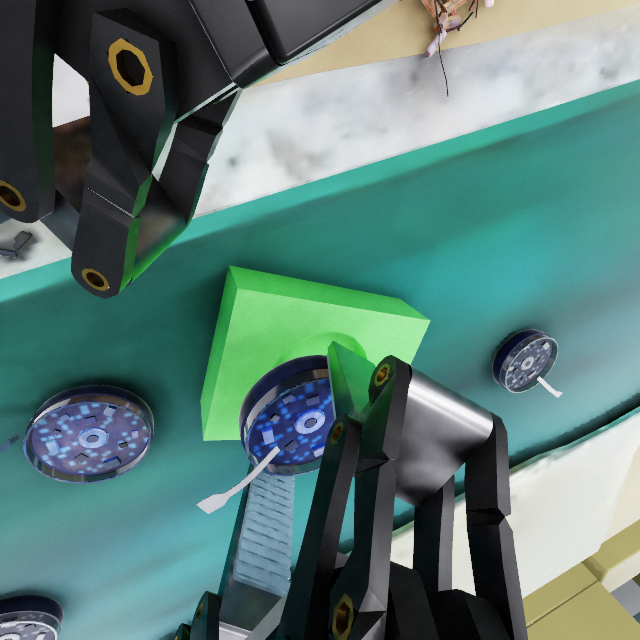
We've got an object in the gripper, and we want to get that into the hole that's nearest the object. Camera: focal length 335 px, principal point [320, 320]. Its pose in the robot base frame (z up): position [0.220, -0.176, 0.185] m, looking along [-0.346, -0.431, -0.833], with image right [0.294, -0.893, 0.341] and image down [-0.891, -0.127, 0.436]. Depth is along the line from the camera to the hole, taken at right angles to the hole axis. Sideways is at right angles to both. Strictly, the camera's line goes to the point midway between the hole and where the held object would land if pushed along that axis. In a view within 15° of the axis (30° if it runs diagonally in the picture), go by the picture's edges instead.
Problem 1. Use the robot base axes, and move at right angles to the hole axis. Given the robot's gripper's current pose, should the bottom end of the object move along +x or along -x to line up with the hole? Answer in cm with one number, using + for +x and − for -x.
-0.74

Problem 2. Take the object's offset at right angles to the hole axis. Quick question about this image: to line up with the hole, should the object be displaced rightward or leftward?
It should be displaced rightward.

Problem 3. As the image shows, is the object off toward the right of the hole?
No

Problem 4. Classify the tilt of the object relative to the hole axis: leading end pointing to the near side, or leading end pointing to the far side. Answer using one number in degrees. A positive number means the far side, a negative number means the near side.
-4.8

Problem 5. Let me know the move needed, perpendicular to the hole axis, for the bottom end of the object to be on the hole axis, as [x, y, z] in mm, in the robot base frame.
[-7.4, -26.6, 0.0]

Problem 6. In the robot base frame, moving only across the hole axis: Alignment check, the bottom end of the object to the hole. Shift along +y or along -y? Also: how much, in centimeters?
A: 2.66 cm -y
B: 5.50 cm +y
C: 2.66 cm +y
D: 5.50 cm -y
A

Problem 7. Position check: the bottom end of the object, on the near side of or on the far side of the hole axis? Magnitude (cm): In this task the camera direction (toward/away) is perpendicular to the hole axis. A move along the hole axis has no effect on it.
2.26 cm to the near side

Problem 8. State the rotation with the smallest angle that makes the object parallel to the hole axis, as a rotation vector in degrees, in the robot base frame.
[-2, 4, 0]
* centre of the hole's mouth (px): [320, 378]
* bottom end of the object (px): [300, 400]
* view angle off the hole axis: 41.7°
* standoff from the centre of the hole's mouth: 3.30 cm
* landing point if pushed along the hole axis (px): [284, 365]
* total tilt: 4.9°
